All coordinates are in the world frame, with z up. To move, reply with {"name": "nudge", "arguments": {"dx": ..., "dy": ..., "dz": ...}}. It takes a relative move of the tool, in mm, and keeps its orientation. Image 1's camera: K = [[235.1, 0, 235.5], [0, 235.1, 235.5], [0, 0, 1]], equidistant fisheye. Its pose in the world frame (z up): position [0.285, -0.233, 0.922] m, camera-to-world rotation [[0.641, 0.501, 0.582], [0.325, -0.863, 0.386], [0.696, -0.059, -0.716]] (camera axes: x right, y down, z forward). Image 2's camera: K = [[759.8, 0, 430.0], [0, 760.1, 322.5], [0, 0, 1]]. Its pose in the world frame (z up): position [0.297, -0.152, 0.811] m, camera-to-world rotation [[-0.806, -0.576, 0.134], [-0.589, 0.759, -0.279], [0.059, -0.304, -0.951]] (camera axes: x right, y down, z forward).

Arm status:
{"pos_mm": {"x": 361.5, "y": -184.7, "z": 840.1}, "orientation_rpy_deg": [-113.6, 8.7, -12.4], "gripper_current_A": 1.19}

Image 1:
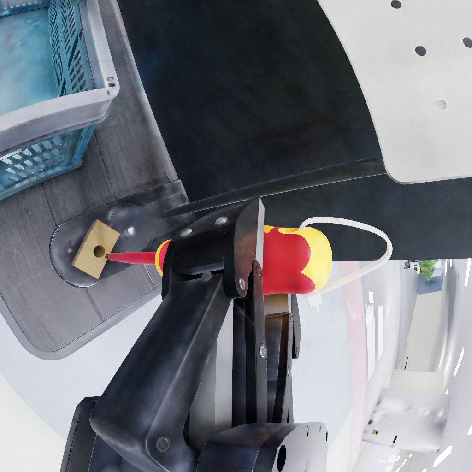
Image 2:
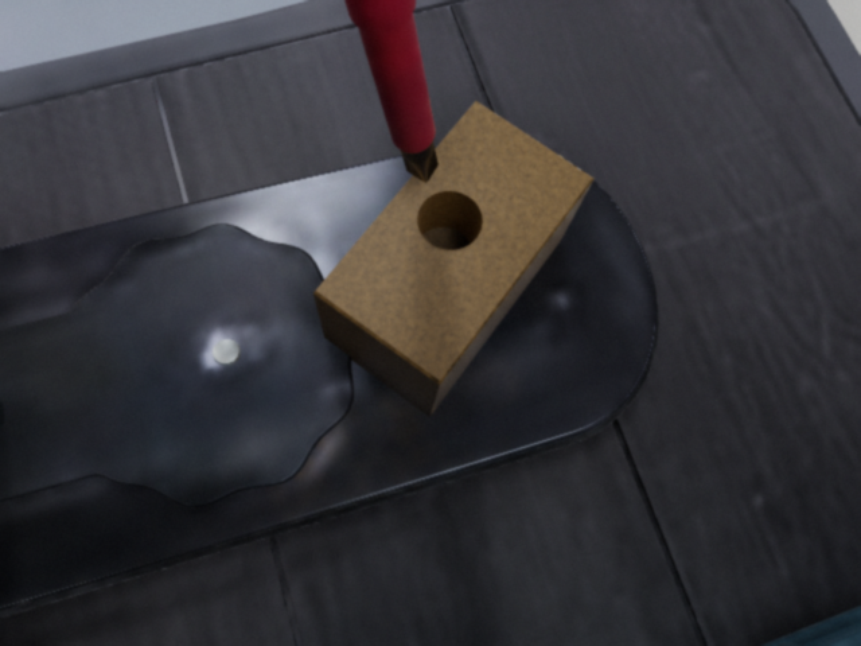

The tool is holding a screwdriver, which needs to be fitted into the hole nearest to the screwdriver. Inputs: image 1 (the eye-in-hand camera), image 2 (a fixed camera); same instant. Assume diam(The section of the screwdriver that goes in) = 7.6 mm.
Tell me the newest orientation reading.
[-113.6, 8.7, -12.4]
